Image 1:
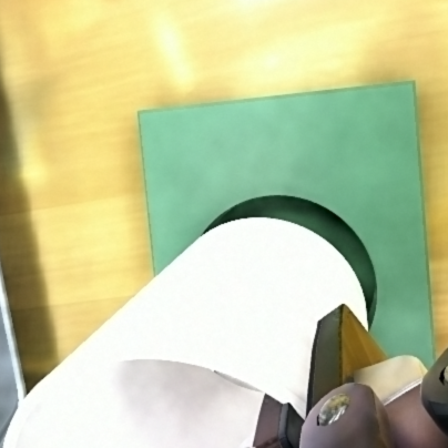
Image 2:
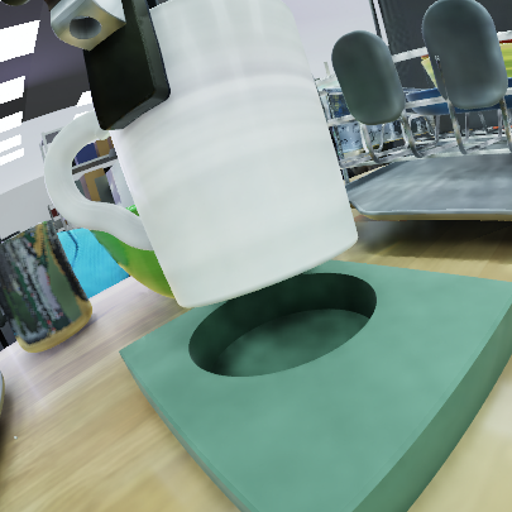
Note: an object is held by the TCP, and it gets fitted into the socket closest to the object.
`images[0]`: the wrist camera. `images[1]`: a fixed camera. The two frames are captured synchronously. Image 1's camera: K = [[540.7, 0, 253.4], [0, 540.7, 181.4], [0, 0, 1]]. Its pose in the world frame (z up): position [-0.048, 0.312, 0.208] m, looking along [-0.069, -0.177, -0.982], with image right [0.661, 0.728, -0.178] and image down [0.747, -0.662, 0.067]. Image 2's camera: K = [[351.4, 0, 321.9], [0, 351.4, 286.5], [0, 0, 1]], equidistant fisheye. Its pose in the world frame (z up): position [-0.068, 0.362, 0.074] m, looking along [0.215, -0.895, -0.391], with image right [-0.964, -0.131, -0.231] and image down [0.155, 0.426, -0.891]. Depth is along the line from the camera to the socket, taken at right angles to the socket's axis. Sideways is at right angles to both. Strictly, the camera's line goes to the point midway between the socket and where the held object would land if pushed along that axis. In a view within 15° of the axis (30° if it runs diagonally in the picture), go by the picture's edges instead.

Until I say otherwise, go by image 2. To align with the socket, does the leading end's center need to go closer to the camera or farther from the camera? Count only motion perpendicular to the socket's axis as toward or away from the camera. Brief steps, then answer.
Image 2: leading end at (268, 270), socket at (279, 314)
Image 1: leading end at (265, 309), socket at (278, 290)
Let g be the gap along the axis, d the offset away from image 2's camera, and s the offset to the right in image 2
s ≈ 0.9 mm
In image 2 it looks 15.4 mm out along the axis: 0.9 g + 0.43 d = 15.4
In image 1 it looks 7.4 mm out along the axis: 0.29 g + 0.96 d = 7.4
Solving: g = 15.7 mm, d = 3.0 mm
Answer: closer

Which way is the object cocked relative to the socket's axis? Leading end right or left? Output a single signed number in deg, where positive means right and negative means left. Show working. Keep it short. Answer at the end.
Leading end at (268, 270)
50 mm back along its center line: (219, 132)
If it were straight, that would be at (226, 124)
The difference has a component of 8.2 px left
At about 3.1 px/mm, that's 8.2 / 3.1 = 2.6 mm
Its back end leans asin(2.6 / 50) = 3° that way, so its leading end points right
Answer: 3

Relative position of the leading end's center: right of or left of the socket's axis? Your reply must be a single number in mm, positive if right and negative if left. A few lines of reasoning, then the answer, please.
Leading end at (268, 270), socket at (279, 314)
Gap along the axis ≈ 15.7 mm
Pushed straight in, it lands at (280, 310)
Its miss has a component of 2.6 px right
Scale that way ≈ 2.85 px/mm
Offset = 2.6 / 2.85 = 0.9 mm
Answer: 0.9

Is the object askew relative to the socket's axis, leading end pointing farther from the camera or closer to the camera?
closer
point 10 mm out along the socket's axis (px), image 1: (274, 298)
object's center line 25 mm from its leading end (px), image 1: (249, 351)
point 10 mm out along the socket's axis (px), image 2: (271, 288)
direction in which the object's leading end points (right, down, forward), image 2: [0.32, 0.92, 0.22]
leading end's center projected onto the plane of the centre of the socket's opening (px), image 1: (272, 296)

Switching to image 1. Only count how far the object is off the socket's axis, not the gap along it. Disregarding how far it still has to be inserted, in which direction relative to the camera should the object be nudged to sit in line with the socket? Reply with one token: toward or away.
toward

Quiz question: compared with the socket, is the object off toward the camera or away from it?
Away from it
